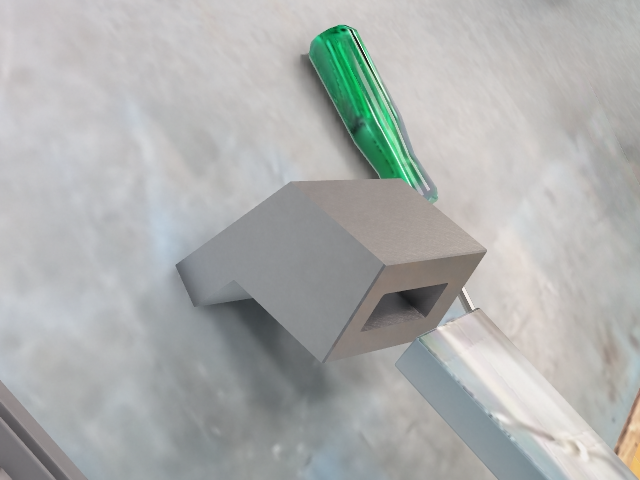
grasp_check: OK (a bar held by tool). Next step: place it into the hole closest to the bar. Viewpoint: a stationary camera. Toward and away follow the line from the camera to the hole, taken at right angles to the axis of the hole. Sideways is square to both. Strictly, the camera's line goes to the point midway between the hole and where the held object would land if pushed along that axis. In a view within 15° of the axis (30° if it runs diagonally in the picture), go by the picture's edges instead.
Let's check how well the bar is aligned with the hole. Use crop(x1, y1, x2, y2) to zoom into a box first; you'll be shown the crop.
crop(260, 150, 590, 480)
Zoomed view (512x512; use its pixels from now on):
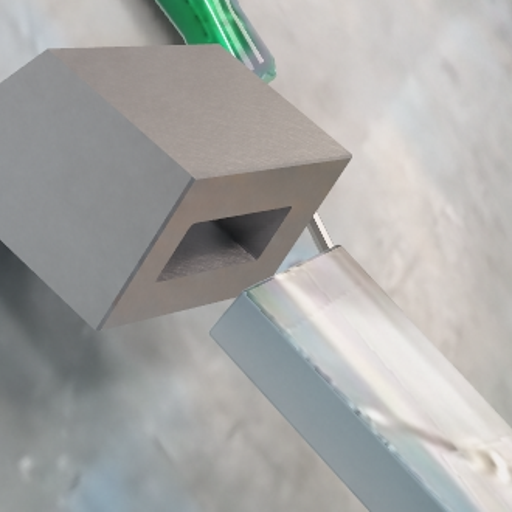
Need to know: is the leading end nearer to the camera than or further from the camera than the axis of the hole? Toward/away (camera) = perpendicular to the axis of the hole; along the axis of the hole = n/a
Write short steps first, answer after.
Leading end at (273, 283), hole at (226, 243)
Gap along the axis ≈ 14.8 mm
Pushed straight in, it lands at (213, 230)
Its miss has a component of 17.7 px nearer to the camera
Scale that way ≈ 1.92 px/mm
Offset = 17.7 / 1.92 = 9.2 mm
So: Nearer
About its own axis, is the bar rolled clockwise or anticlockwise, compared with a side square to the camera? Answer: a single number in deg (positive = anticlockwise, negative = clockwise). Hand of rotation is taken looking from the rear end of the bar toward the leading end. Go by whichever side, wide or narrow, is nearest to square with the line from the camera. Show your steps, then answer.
Across its leading end, its midline runs from (254, 305) to (292, 261)
Square to the camera, that would run from (248, 306) to (298, 261)
So it's rolled about 31° anticlockwise
So: +31
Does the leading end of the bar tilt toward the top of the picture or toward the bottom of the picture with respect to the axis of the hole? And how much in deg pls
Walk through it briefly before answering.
Leading end at (273, 283)
30 mm back along its center line: (391, 412)
If it were straight, that would be at (401, 397)
The difference has a component of 18.1 px toward the bottom of the picture
At about 5.94 px/mm, that's 18.1 / 5.94 = 3.0 mm
Its rear end leans asin(3.0 / 30) = 6° that way, so its leading end points toward the top of the picture
So: Up, 6°
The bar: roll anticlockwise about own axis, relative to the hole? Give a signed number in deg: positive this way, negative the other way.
+6
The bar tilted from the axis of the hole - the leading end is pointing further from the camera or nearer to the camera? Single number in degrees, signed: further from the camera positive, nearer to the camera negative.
-6
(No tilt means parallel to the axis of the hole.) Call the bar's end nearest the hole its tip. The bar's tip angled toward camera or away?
toward
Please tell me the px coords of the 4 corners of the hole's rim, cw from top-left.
(192, 223), (293, 205), (257, 260), (154, 283)
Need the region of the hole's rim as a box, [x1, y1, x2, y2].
[154, 205, 293, 283]
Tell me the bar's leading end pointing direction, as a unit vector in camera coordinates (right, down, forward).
[-0.63, -0.70, 0.32]
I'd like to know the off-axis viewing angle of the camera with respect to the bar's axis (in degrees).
78°
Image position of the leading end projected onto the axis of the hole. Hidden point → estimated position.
(284, 295)
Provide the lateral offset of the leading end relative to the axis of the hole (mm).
9.2 mm
